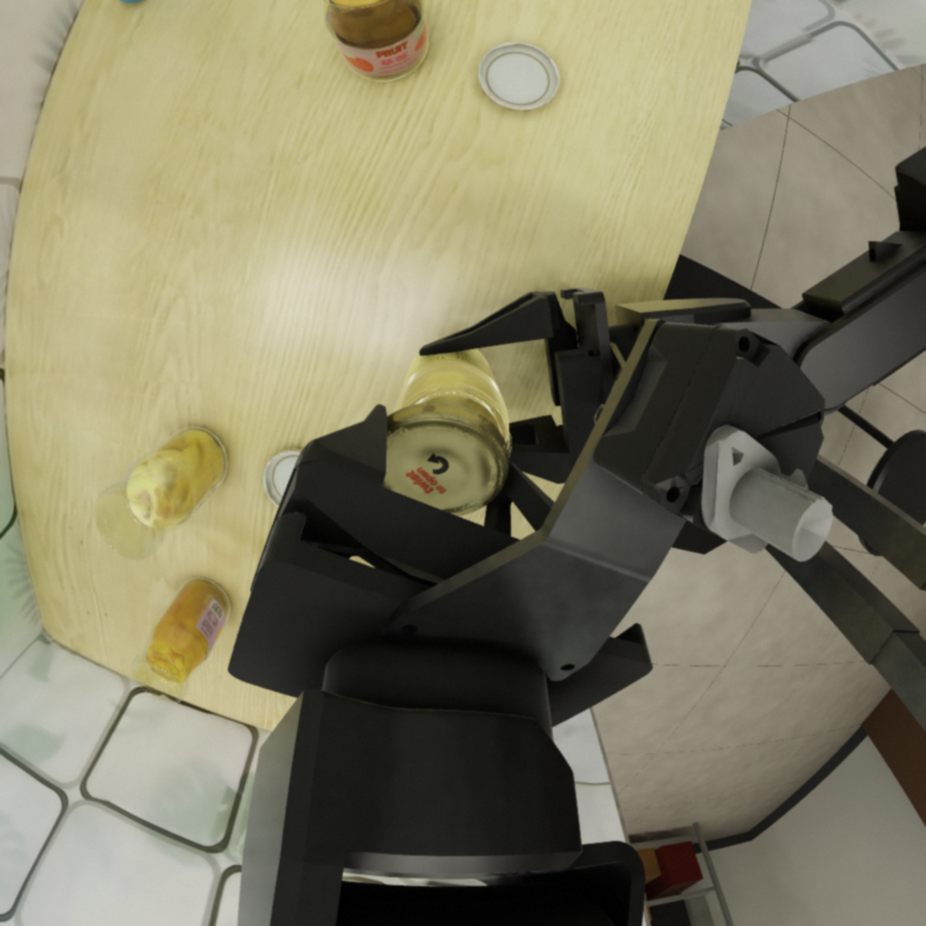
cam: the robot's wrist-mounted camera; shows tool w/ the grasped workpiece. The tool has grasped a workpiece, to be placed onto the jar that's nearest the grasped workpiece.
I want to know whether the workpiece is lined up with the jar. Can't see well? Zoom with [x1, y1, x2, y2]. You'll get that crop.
[320, 310, 600, 590]
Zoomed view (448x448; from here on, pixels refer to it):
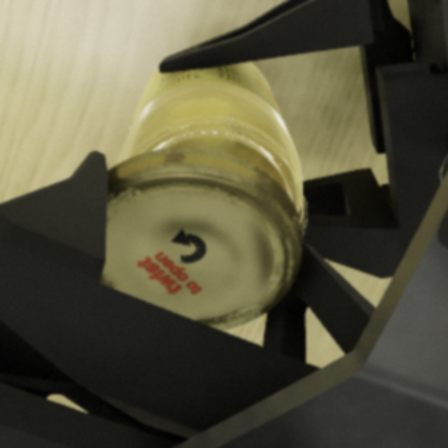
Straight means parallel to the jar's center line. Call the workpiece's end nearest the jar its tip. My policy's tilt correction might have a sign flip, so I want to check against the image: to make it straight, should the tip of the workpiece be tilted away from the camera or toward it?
The tip should be tilted away from the camera.
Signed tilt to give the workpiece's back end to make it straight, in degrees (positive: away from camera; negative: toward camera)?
-20°
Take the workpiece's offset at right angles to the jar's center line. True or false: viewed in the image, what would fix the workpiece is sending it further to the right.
True
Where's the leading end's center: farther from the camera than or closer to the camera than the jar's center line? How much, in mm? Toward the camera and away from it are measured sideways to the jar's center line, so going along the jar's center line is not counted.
0.0 mm
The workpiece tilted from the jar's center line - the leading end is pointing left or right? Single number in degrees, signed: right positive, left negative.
2
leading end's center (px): [188, 238]
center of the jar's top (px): [209, 221]
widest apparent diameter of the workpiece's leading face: 226 px
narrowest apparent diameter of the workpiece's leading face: 169 px
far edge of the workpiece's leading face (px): [189, 314]
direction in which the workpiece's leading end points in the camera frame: [0.01, -0.68, 0.74]
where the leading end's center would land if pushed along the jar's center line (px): [189, 220]
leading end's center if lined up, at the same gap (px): [209, 239]
